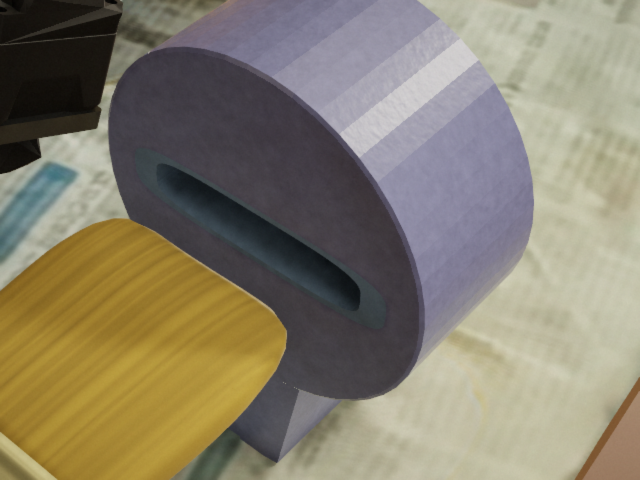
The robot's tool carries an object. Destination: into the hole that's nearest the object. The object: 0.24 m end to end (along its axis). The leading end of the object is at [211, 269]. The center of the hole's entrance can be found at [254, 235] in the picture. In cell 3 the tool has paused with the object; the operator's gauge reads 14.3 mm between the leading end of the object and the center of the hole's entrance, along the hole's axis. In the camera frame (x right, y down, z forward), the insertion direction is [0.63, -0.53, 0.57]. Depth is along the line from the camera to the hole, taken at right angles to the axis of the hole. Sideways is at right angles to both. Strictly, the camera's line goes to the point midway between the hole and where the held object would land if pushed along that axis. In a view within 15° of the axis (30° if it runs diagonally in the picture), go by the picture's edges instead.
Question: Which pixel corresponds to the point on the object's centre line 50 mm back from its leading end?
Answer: [39, 414]

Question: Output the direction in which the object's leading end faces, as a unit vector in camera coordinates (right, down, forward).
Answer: [0.65, -0.57, 0.50]

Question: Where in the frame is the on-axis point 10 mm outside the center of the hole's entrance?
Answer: [224, 259]

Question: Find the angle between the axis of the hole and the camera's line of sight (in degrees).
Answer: 57°

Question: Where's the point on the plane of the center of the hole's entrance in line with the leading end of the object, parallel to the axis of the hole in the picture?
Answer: [253, 235]

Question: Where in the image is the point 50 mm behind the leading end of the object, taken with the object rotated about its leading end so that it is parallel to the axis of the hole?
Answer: [42, 407]

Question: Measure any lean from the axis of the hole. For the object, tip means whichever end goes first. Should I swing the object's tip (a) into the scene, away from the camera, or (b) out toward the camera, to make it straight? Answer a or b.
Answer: a

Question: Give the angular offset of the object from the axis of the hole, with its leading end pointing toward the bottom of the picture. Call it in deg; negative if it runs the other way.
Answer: -1
